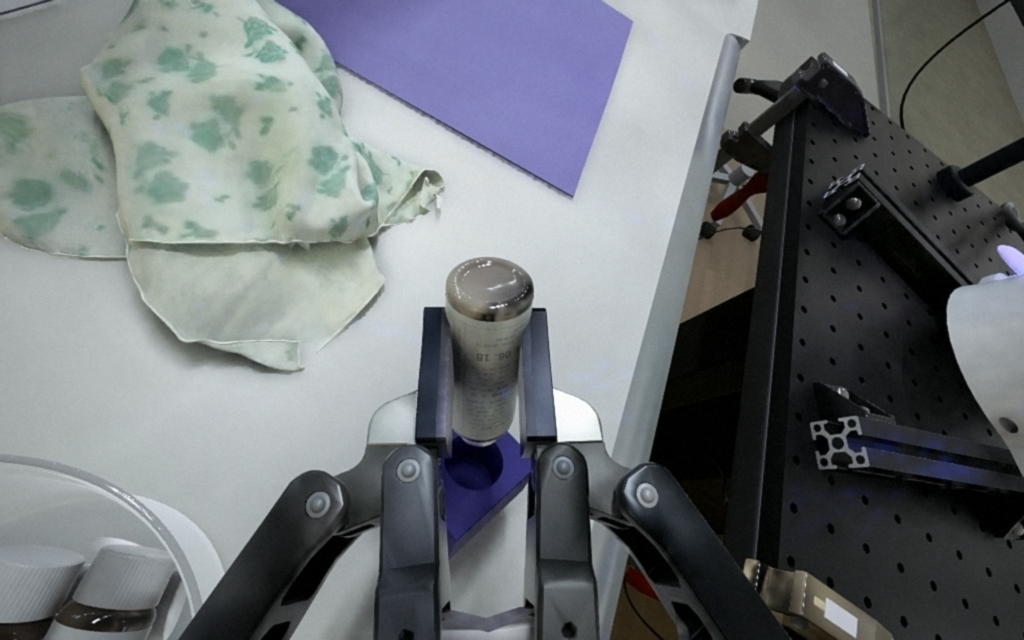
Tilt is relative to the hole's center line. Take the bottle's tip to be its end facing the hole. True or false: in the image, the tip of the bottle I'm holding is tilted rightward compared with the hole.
True
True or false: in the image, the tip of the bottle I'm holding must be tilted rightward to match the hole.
False
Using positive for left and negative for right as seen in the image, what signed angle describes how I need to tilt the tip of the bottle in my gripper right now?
10°
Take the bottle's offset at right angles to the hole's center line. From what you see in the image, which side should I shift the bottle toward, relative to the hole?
The right
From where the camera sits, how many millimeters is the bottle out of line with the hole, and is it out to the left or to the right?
2.9 mm, to the left
